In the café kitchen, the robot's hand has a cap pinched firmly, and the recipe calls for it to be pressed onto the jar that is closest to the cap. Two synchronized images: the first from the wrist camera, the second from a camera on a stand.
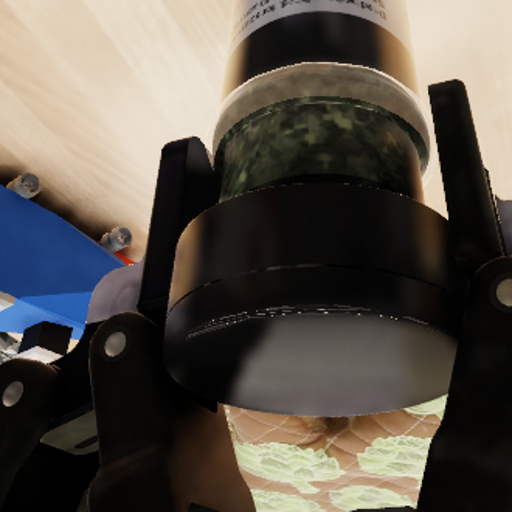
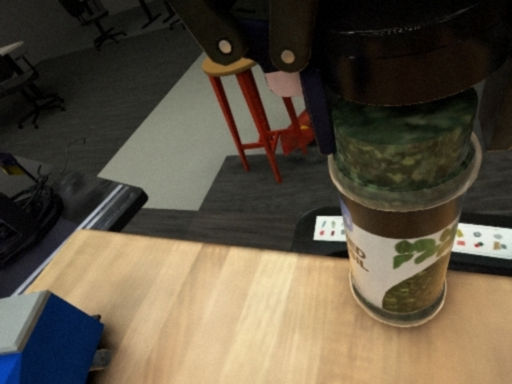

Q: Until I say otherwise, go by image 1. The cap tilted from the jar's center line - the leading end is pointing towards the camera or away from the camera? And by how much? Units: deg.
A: 2.6 degrees towards
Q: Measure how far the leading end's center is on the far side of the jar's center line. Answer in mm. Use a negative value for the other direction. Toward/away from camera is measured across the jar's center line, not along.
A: -8.5
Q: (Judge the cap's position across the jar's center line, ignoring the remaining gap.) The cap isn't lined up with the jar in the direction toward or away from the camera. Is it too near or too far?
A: Too near
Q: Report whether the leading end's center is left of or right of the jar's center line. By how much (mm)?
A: 0.5 mm left
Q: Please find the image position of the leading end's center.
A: [319, 264]
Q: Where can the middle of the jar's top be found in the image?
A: [321, 239]
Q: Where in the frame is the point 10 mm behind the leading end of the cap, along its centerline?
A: [319, 317]
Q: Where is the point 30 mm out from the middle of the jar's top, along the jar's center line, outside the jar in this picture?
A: [323, 390]
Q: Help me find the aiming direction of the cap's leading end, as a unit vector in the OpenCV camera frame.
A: [0.01, -0.82, 0.57]
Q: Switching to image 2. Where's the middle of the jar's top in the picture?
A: [398, 103]
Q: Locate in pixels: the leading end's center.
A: [407, 56]
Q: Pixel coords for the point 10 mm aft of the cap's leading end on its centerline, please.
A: [407, 23]
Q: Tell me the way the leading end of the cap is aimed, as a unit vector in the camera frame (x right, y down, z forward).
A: [0.33, 0.65, 0.69]
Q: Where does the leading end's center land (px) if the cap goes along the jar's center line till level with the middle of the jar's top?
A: [405, 88]
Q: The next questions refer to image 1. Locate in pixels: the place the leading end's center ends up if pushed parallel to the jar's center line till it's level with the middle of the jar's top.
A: [319, 214]
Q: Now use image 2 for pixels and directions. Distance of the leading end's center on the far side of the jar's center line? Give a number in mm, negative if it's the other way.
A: +8.3
